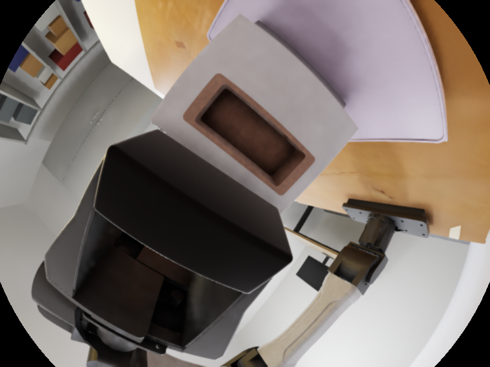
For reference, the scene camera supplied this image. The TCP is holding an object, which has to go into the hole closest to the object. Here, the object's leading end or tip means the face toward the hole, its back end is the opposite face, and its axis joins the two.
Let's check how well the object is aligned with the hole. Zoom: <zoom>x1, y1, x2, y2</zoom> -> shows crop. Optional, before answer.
<zoom>110, 50, 400, 340</zoom>
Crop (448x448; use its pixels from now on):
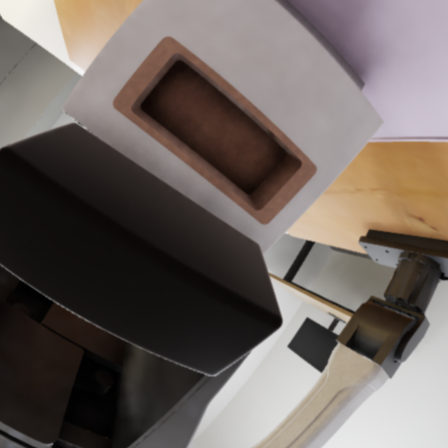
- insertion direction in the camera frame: [-0.06, -0.38, 0.92]
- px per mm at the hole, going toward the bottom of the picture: 3.3
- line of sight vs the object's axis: 28 degrees
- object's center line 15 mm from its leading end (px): x=131, y=255
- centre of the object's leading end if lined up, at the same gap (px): x=234, y=152
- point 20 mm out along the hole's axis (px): x=230, y=146
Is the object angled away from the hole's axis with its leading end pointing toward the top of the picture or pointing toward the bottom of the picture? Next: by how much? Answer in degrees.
1 degree up
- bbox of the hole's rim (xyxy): [128, 50, 304, 212]
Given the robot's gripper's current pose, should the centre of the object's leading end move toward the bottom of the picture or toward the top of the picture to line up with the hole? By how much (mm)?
14 mm up
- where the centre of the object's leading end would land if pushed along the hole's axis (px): x=159, y=181
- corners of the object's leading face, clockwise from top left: x=73, y=118, x=262, y=243, x=211, y=296, x=40, y=191
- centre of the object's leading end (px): x=147, y=217
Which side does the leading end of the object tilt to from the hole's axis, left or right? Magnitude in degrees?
3 degrees right
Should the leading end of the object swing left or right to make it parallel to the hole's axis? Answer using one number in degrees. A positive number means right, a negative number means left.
-3
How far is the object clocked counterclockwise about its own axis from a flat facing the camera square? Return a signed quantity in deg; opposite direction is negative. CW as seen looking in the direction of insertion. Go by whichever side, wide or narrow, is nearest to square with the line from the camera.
-10
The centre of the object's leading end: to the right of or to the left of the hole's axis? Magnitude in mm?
19 mm left
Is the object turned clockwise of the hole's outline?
No.
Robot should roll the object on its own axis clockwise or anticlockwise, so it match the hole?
clockwise
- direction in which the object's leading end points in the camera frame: [-0.01, -0.40, 0.92]
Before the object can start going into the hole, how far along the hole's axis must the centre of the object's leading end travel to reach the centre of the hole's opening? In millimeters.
Unclear from nearly end-on: probably 24 to 35 mm. A look from the side would settle it.
